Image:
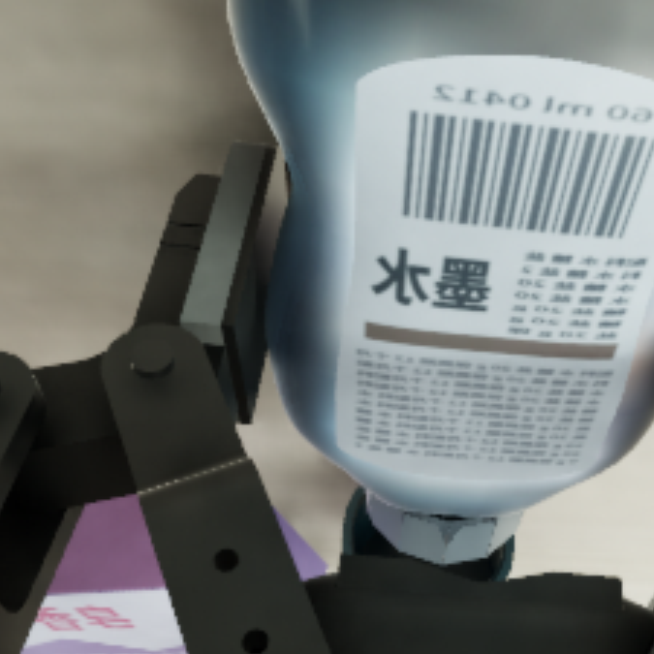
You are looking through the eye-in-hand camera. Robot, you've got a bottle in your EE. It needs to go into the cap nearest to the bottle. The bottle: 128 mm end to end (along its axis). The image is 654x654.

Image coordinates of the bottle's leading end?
(445, 489)
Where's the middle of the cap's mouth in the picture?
(429, 534)
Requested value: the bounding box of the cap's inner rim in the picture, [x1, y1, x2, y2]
[352, 471, 504, 604]
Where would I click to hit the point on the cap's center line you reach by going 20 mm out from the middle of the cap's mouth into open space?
(434, 489)
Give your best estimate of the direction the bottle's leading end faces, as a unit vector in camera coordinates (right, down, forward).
[-0.12, 0.54, 0.83]
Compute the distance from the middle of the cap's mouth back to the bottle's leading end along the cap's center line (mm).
18 mm
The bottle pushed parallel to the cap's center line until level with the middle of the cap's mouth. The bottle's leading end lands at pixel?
(439, 530)
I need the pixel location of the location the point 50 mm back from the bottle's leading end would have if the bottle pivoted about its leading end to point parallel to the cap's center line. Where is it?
(468, 333)
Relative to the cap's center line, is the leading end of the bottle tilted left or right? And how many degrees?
Left, 1°
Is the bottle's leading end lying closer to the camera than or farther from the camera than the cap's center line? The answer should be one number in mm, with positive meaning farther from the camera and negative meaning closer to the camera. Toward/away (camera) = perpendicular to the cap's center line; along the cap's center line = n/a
+1
